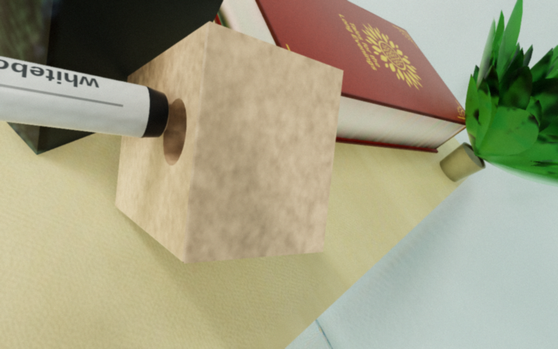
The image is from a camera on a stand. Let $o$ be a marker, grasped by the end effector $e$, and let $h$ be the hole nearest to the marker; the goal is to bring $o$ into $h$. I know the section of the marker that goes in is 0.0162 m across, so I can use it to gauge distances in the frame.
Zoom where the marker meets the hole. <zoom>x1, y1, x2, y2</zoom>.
<zoom>0, 30, 220, 250</zoom>
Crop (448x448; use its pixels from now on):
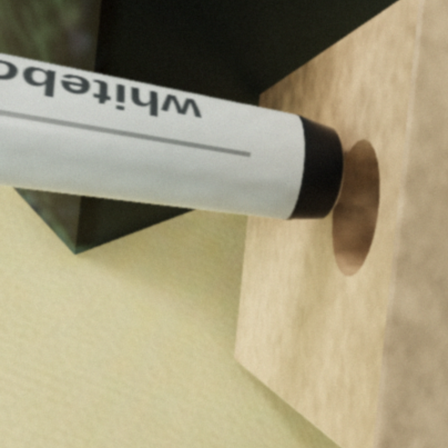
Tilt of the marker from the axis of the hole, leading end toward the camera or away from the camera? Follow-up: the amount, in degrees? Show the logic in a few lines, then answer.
If it were straight, the marker would be seen about 74° from end-on
It's seen about 73° from end-on
Its rear end leans 74 - 73 = 1° toward the camera, so its leading end points away from the camera
Final answer: Away, 1°
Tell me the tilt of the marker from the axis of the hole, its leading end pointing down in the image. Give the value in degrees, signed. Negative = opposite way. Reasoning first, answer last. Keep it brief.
Leading end at [331, 174]
30 mm back along its center line: [107, 137]
If it were straight, that would be at [107, 135]
The difference has a component of 2.9 px down in the image
At about 7.51 px/mm, that's 2.9 / 7.51 = 0.4 mm
Its rear end leans asin(0.4 / 30) = 1° that way, so its leading end points up in the image
Final answer: -1
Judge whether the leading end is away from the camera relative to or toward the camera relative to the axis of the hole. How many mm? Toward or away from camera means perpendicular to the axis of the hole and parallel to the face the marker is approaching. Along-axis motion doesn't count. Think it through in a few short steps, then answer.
Leading end at [331, 174], hole at [354, 208]
Gap along the axis ≈ 1.4 mm
Pushed straight in, it lands at [340, 176]
Its miss has a component of 17.6 px away from the camera
Scale that way ≈ 2.03 px/mm
Offset = 17.6 / 2.03 = 8.7 mm
Final answer: Away, 8.7 mm
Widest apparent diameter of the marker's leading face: 93 px
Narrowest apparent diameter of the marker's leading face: 29 px
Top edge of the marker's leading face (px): [337, 128]
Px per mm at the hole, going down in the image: 6.6
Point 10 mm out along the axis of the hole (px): [285, 197]
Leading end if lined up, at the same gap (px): [344, 206]
